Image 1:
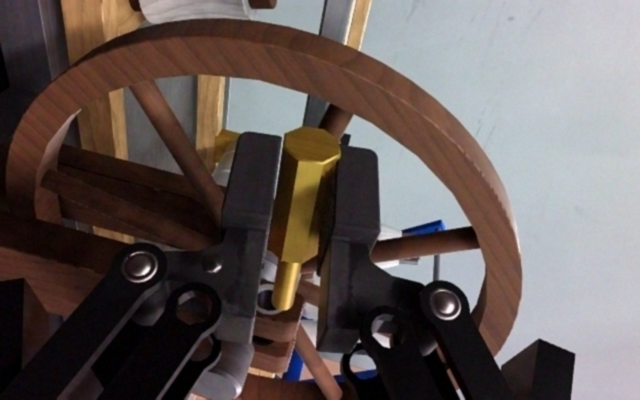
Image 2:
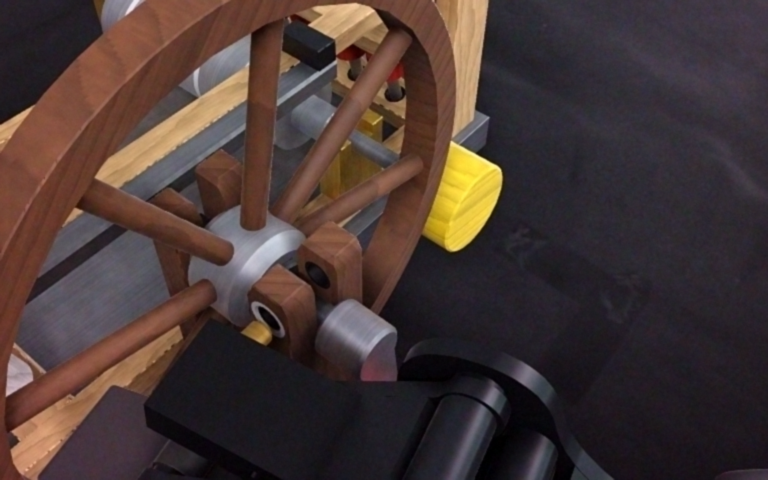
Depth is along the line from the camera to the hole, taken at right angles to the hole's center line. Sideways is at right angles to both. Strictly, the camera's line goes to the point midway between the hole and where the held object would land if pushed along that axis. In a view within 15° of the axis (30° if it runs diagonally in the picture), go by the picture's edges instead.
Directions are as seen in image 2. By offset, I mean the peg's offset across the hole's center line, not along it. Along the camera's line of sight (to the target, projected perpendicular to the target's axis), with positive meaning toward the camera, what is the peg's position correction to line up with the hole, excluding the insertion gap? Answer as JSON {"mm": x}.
{"mm": -4.4}
